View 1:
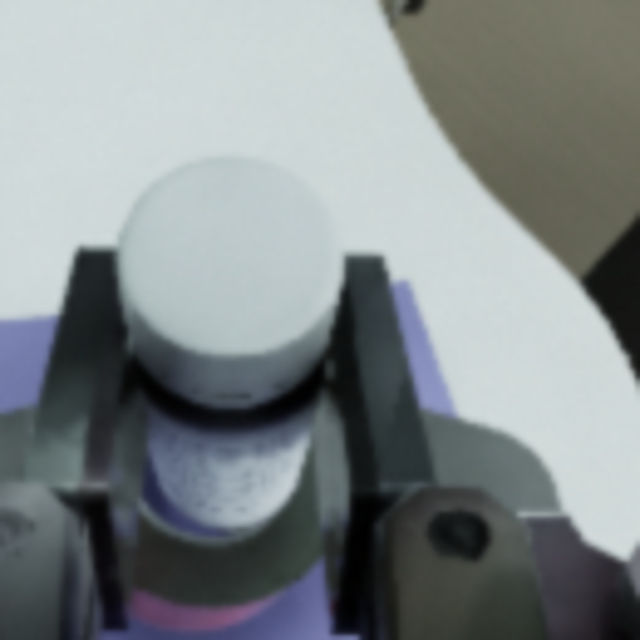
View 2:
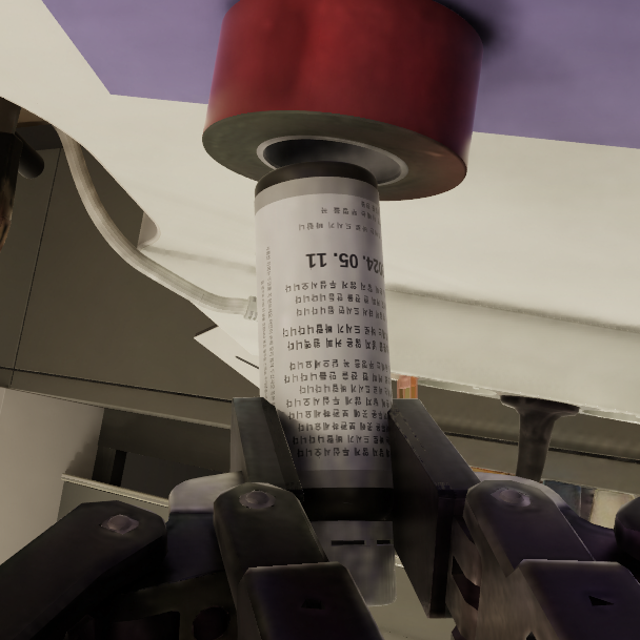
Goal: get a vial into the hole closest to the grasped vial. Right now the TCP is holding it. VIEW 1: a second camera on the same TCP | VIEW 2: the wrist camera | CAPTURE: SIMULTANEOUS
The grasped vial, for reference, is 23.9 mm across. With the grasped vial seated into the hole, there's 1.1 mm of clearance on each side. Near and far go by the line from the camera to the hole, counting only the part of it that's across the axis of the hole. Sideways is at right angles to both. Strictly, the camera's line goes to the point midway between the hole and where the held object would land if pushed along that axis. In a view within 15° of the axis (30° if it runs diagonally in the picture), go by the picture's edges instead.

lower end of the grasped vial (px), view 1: (228, 463)
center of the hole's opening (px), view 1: (207, 461)
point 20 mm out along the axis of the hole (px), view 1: (229, 416)
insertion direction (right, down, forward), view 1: [-0.23, 0.54, 0.81]
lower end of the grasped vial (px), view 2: (315, 181)
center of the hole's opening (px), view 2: (331, 163)
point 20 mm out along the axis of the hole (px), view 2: (314, 261)
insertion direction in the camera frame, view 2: [0.18, -0.98, 0.13]
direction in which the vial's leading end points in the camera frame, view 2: [-0.01, -0.97, 0.24]
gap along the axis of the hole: 4.8 mm
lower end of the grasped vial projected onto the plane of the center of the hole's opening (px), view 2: (319, 158)
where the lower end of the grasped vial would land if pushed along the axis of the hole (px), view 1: (222, 472)
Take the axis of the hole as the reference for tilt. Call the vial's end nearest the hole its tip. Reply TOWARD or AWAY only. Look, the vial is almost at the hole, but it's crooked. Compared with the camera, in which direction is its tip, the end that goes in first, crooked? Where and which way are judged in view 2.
AWAY
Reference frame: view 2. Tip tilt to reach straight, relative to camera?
5° toward the camera.
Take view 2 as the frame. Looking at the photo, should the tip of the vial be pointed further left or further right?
It should be pointed further right.
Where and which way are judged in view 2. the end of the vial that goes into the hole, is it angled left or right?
left
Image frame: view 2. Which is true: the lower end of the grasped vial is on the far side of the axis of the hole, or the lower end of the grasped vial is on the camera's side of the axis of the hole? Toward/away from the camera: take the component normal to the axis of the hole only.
camera's side
